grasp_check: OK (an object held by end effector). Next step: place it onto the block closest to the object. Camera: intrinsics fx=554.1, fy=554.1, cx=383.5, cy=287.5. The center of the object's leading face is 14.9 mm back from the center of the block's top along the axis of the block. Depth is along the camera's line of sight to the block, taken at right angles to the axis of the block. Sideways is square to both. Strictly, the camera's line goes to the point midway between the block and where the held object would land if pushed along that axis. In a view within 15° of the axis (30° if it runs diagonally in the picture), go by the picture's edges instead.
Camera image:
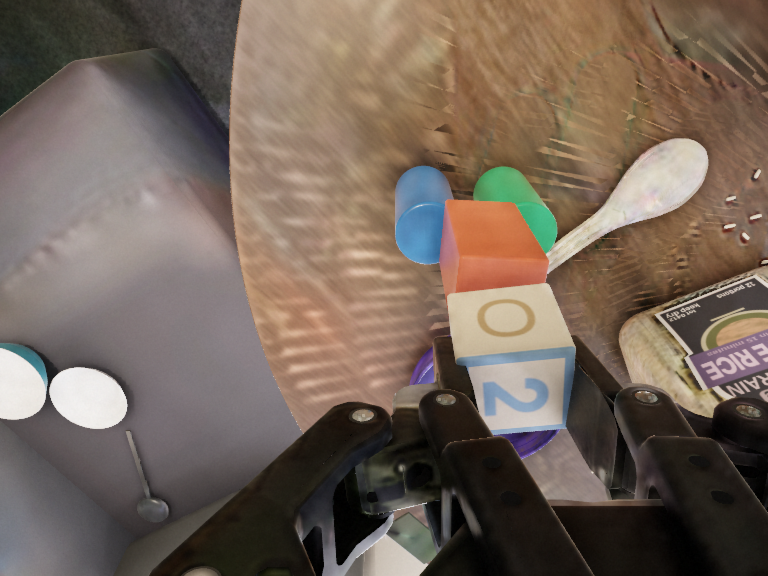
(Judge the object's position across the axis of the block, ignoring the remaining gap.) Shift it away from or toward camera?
Toward
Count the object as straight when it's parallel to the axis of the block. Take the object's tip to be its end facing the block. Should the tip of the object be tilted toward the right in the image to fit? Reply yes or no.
no
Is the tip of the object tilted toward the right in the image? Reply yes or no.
yes
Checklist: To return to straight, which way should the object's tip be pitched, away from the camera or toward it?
The tip should be pitched 6° away from the camera.
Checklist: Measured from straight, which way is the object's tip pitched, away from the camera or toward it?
The tip is pitched 6° toward the camera.
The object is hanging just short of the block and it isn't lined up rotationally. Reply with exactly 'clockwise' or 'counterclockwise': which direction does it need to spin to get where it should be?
clockwise
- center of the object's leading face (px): (498,326)
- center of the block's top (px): (499,297)
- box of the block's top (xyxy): [450, 255, 551, 337]
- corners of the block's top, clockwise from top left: (460,255), (551,259), (535,337), (450,333)
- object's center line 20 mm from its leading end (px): (509,369)
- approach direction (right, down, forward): [0.02, -0.46, 0.89]
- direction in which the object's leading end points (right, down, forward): [0.02, -0.56, 0.83]
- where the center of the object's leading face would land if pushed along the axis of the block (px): (491,303)
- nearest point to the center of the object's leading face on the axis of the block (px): (507,320)
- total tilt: 7°
